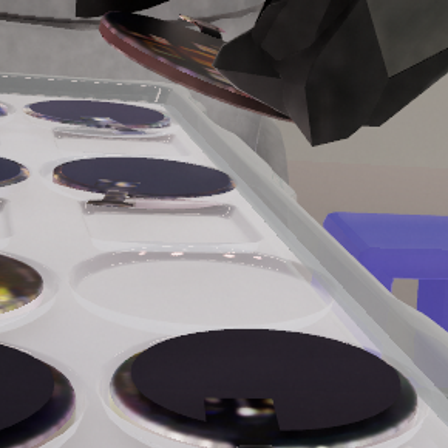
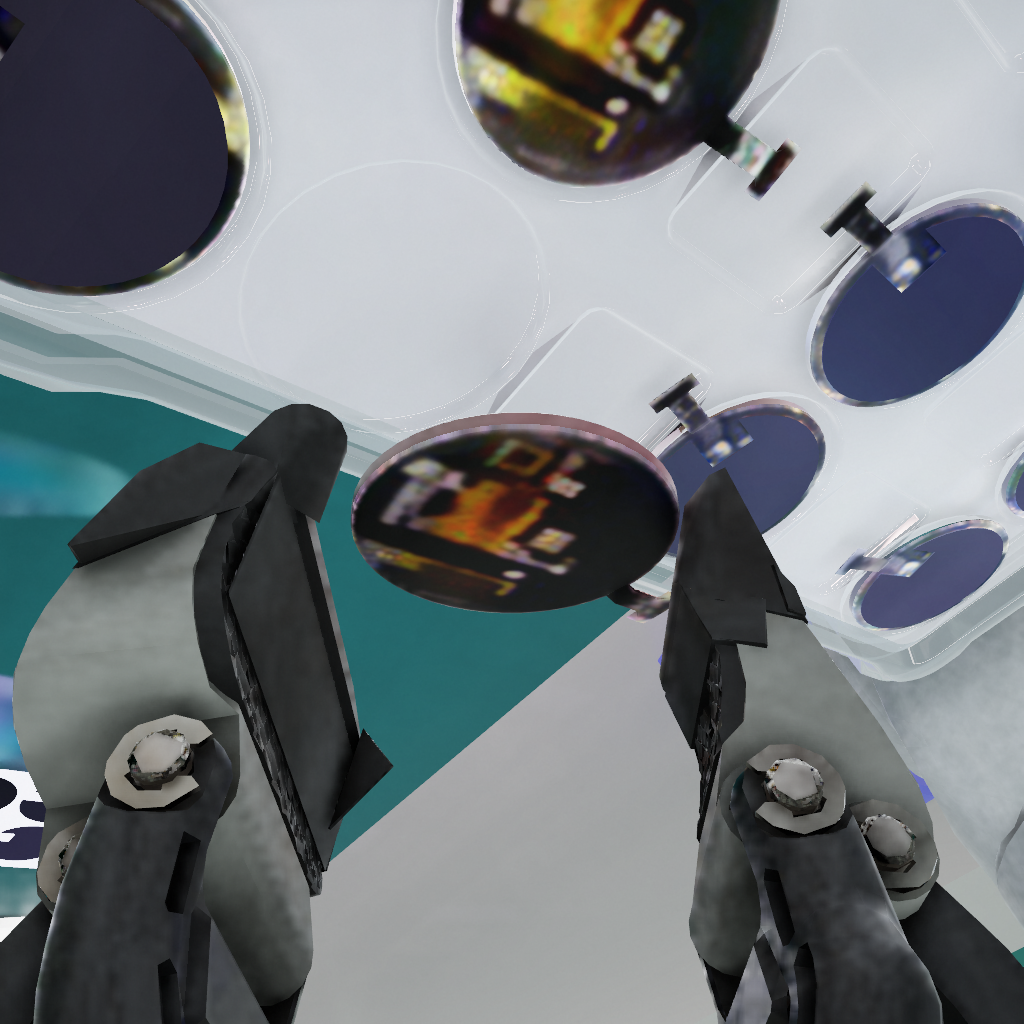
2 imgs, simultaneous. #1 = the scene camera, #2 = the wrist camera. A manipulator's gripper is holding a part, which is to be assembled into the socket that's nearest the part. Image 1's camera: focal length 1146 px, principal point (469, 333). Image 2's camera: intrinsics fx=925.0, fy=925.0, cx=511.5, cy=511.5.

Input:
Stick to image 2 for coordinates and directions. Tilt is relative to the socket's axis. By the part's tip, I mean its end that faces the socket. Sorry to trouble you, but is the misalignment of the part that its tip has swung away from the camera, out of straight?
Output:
No
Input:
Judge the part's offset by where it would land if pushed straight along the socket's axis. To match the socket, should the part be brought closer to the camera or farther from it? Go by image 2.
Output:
Closer
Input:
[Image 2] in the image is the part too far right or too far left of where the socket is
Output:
too far right
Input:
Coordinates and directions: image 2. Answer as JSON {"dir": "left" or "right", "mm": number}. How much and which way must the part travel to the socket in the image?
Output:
{"dir": "left", "mm": 5.7}
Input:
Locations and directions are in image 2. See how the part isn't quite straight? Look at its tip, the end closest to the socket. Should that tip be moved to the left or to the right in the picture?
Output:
Left
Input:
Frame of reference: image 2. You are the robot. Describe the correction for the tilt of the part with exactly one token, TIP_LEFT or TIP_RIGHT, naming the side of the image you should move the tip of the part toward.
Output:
TIP_LEFT
